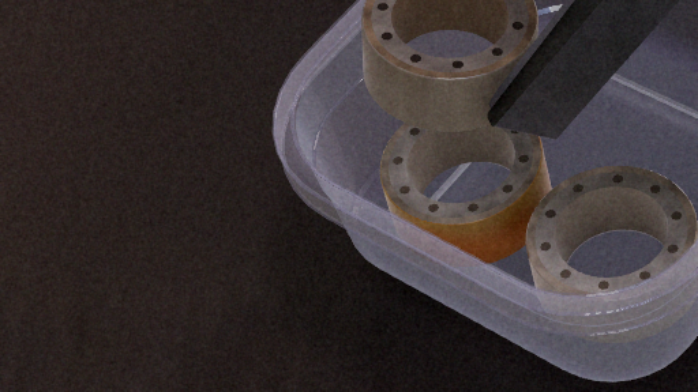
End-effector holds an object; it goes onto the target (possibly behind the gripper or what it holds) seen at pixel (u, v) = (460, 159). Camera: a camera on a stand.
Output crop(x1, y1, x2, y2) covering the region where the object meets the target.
crop(320, 0, 690, 370)
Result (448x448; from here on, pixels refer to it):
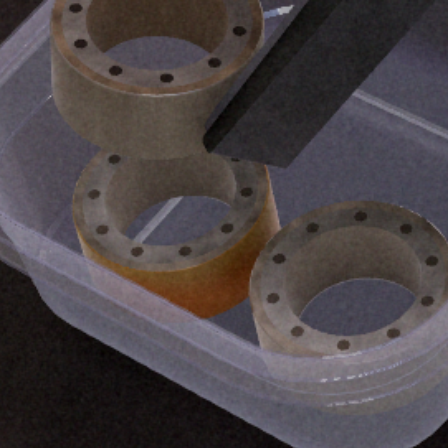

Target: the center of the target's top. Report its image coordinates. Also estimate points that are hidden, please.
(169, 193)

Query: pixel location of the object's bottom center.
(156, 85)

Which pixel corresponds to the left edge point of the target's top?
(72, 218)

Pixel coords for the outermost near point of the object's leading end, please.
(176, 160)

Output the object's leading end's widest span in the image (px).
209 px

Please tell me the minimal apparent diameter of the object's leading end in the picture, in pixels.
148 px

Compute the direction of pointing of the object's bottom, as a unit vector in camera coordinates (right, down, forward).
[0.03, 0.66, 0.75]

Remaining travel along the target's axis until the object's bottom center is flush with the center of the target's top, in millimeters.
32 mm

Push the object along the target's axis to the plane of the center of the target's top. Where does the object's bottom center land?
(183, 188)

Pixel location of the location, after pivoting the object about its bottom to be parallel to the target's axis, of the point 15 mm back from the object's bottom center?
(143, 33)

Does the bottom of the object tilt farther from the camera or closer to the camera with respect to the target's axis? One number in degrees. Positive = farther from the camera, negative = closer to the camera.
-0.8

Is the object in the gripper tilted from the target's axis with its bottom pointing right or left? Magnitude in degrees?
left, 10.3°

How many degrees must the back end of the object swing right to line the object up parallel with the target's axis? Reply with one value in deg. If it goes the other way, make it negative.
-10.3
